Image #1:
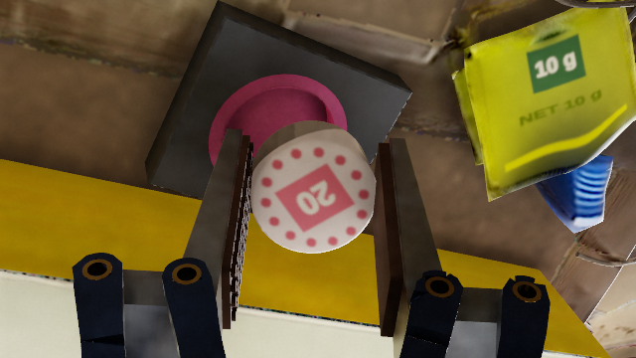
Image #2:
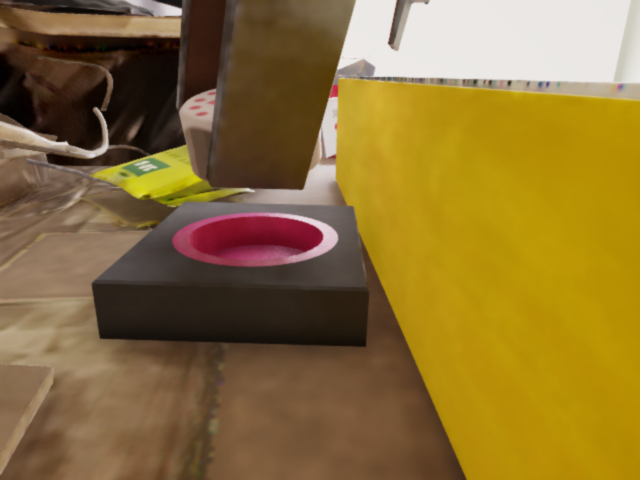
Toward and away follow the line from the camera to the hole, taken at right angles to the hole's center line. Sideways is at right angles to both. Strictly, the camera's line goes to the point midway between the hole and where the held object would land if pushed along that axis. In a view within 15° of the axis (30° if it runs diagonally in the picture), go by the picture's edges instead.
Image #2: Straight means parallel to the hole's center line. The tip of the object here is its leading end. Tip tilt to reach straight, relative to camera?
13° toward the camera.
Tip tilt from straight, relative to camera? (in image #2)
13° away from the camera.
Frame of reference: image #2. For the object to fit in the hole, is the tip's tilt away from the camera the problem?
Yes
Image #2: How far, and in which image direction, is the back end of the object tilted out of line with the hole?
6° to the left
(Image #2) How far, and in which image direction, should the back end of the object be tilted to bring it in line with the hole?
6° to the right
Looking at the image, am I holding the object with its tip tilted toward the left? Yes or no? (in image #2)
No
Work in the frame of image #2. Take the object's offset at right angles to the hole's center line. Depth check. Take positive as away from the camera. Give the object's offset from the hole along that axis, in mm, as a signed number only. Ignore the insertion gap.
+5.1
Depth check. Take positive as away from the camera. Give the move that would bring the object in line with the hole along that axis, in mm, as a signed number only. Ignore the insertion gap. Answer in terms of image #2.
-5.1
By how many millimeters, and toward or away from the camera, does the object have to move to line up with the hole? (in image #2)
5.1 mm toward the camera.
